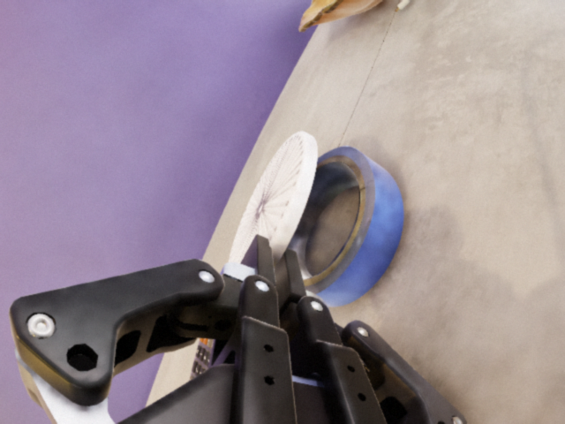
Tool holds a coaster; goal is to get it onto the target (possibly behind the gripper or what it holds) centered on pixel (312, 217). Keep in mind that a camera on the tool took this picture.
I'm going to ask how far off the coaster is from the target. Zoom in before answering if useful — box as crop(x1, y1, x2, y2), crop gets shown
crop(170, 94, 500, 424)
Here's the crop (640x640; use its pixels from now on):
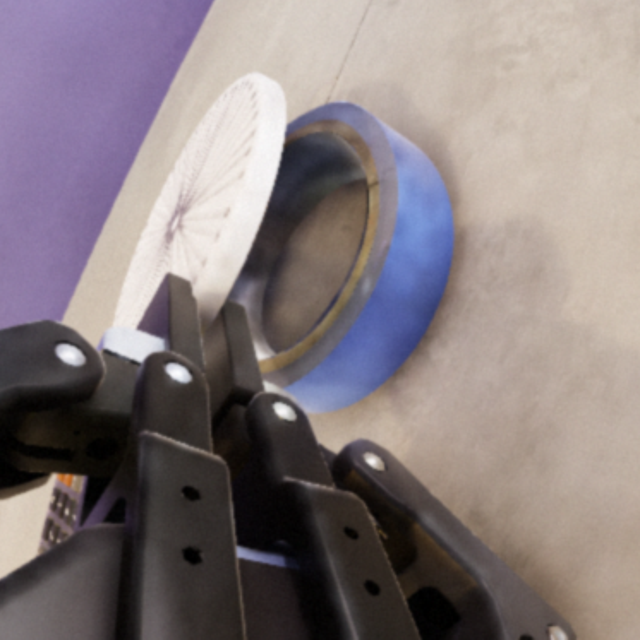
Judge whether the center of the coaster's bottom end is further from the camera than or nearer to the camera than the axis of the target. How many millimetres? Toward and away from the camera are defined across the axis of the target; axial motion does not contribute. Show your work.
Leading end at (197, 233), target at (276, 240)
Gap along the axis ≈ 18.6 mm
Pushed straight on, it lands at (245, 255)
Its miss has a component of 21.7 px further from the camera
Scale that way ≈ 1.65 px/mm
Offset = 21.7 / 1.65 = 13.2 mm
Answer: 13.2 mm further
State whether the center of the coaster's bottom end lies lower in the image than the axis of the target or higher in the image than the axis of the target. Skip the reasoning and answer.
Lower
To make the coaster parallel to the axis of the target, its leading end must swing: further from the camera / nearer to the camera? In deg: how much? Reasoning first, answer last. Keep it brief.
If it were straight, the coaster would be seen about 65° from end-on
It's seen about 76° from end-on
Its rear end leans 76 - 65 = 11° further from the camera, so its leading end points nearer to the camera
Answer: 11° further
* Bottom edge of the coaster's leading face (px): (130, 381)
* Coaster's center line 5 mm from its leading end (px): (183, 227)
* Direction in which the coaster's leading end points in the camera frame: [0.88, 0.40, 0.28]
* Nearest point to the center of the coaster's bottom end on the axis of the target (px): (227, 215)
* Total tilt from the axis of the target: 10°
